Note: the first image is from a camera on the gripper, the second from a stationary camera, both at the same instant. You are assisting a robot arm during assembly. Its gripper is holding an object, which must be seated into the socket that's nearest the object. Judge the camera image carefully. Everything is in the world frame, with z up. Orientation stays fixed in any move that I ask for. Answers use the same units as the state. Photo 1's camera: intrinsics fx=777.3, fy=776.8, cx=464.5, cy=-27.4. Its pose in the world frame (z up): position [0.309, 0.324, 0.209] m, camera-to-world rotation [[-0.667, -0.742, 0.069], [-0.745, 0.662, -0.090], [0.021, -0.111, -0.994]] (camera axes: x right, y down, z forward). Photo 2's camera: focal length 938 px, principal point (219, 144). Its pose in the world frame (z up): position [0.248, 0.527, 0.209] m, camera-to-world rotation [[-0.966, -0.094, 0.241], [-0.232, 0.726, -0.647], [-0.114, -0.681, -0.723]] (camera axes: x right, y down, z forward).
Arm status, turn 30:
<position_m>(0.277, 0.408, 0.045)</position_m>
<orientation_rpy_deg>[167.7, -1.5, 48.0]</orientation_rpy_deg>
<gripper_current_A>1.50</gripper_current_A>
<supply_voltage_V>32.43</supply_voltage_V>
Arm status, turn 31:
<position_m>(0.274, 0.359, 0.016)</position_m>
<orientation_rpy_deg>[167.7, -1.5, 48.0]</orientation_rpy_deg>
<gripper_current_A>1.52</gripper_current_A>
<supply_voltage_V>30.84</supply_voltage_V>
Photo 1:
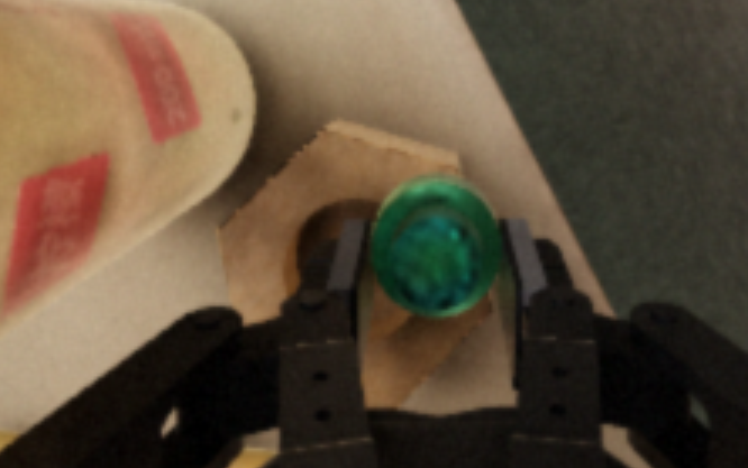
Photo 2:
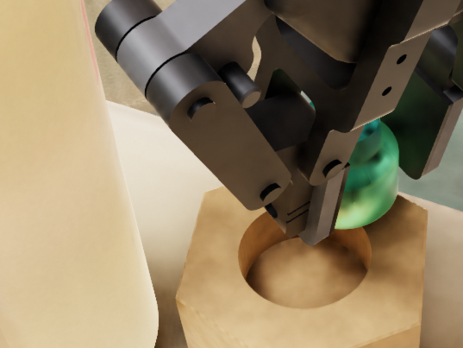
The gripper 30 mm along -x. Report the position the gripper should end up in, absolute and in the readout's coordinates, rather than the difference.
(0.244, 0.359, 0.016)
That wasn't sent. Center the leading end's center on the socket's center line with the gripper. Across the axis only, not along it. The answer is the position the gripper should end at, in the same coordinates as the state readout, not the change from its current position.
(0.281, 0.381, 0.016)
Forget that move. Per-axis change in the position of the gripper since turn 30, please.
(-0.003, -0.049, -0.029)
